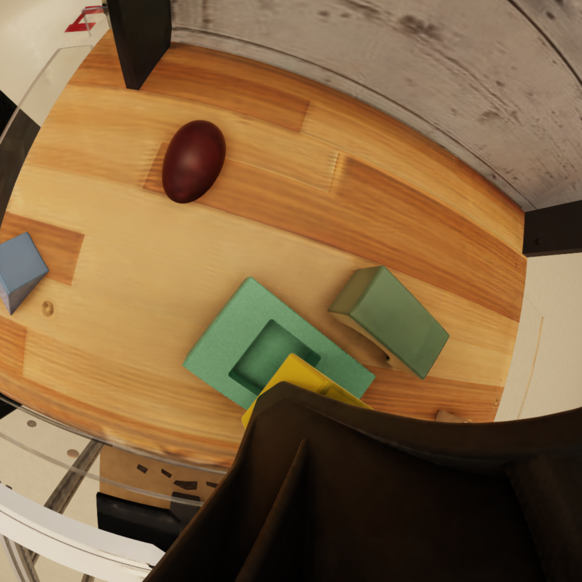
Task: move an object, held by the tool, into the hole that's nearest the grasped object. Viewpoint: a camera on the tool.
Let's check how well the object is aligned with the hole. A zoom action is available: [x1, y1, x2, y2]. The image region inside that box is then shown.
[170, 260, 370, 460]
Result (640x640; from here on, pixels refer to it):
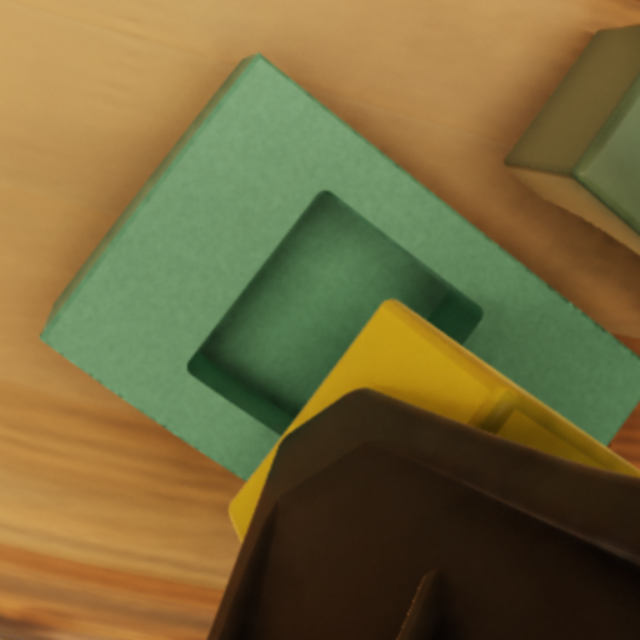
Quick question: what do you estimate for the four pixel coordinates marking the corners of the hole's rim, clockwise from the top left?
(323, 185), (487, 311), (354, 483), (182, 369)
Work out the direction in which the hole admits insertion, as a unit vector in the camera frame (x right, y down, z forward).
[-0.25, 0.00, 0.97]
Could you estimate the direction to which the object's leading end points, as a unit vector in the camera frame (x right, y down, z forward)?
[-0.34, -0.07, 0.94]
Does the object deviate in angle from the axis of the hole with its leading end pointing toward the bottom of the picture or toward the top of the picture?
up
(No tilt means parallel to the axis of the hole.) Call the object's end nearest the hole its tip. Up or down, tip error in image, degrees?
Up 4°
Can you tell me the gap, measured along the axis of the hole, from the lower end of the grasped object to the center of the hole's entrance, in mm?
29.3 mm
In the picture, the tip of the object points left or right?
left
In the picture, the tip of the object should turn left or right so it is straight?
right
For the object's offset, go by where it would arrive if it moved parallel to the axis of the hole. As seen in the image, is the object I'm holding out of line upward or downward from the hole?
downward
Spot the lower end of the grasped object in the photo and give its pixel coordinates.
(398, 461)
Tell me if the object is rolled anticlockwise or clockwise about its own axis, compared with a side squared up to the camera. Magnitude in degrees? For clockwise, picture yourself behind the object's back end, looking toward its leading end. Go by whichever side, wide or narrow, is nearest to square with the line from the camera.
anticlockwise, 15°
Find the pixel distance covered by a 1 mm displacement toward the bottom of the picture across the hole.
6.8
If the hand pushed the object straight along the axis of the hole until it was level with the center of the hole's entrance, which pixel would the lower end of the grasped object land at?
(344, 387)
